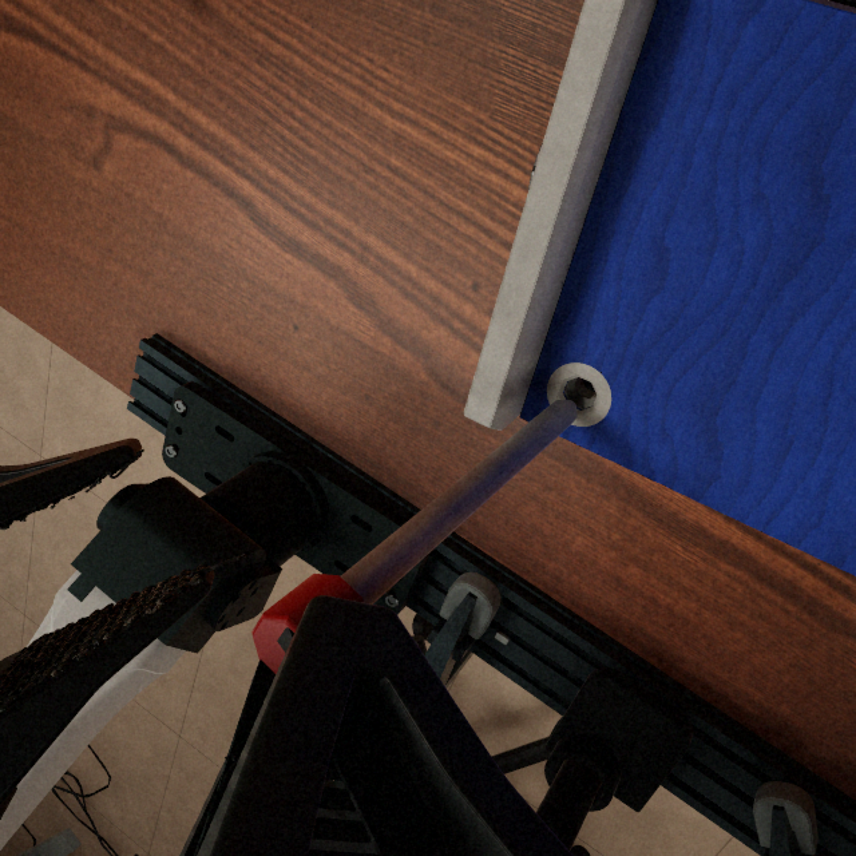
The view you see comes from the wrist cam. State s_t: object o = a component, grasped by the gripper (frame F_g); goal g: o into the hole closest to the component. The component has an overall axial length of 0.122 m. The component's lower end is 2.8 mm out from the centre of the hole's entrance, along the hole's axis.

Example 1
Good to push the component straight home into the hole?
No. Move the component 1.0 mm to the right and 2.4 mm toward the top of the picture. Then push it straight in.
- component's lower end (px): (570, 406)
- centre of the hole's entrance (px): (578, 395)
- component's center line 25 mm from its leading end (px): (532, 439)
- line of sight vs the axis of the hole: 27.8°
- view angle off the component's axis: 29.0°
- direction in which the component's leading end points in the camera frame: [0.50, -0.34, 0.80]
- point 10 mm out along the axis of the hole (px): (565, 407)
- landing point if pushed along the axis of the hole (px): (574, 402)
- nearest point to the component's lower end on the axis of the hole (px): (574, 398)
